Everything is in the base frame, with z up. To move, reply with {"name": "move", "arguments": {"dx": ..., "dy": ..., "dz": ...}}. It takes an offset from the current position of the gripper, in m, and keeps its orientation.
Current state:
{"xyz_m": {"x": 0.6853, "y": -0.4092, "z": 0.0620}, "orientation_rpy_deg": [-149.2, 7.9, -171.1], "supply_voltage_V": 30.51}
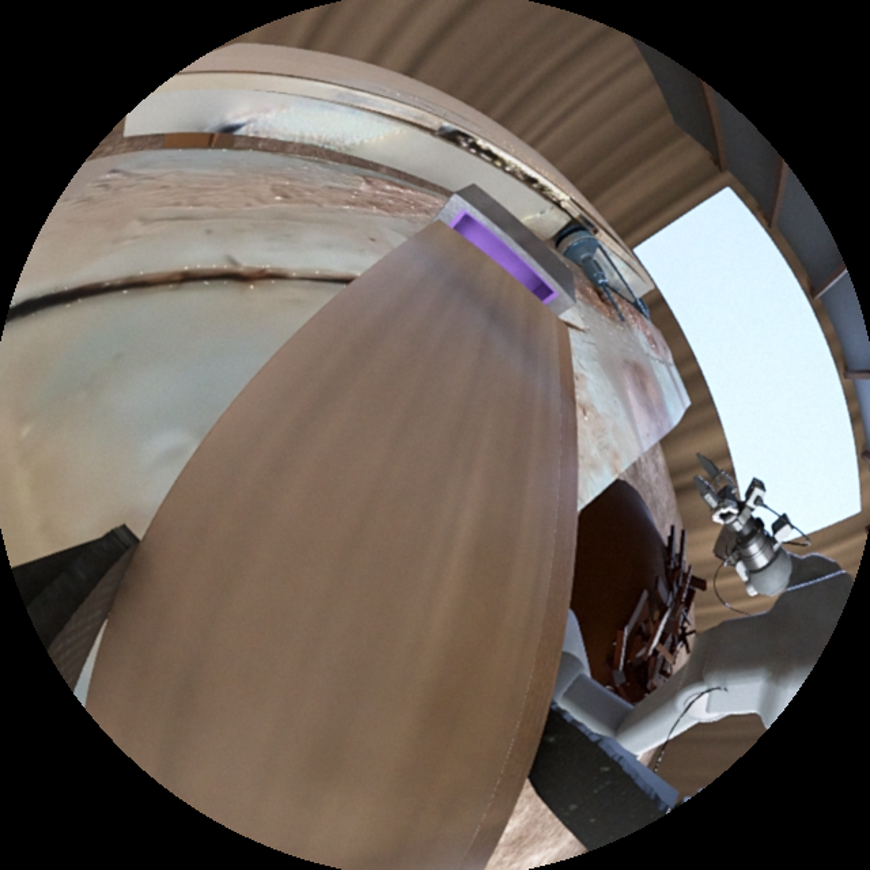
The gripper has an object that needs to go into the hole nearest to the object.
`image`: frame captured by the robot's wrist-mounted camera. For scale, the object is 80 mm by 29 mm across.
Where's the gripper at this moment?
{"x": 0.6853, "y": -0.4092, "z": 0.0620}
